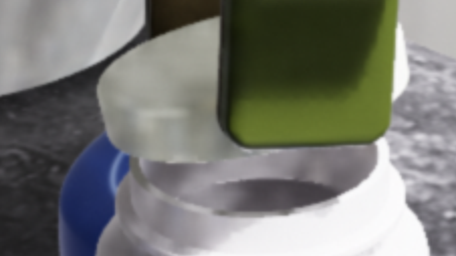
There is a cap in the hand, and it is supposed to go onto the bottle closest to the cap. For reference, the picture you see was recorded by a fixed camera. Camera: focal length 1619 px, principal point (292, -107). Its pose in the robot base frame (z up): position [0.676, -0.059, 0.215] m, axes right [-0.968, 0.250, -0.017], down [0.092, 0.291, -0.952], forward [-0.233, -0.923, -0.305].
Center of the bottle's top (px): (259, 153)
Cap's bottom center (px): (258, 101)
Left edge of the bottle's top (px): (127, 157)
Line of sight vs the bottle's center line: 63°
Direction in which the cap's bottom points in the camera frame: [0.19, 0.96, 0.20]
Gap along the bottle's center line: 7.9 mm
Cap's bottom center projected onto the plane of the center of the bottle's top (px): (259, 151)

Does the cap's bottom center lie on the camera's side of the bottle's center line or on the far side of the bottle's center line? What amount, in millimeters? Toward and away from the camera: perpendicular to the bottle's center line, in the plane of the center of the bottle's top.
Far side, 0.6 mm

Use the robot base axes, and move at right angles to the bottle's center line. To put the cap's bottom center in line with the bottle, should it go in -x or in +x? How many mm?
+x, 0.2 mm

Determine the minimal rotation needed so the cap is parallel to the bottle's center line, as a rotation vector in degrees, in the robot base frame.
[-8, -8, 0]

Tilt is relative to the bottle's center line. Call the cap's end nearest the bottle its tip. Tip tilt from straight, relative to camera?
6° toward the camera.

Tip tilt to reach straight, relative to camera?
6° away from the camera.

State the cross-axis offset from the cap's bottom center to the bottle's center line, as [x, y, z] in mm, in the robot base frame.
[0.2, 0.5, 0.0]

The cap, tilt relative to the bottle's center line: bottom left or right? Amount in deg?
Right, 10°

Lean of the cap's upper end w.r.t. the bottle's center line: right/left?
Left
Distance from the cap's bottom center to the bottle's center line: 0.6 mm
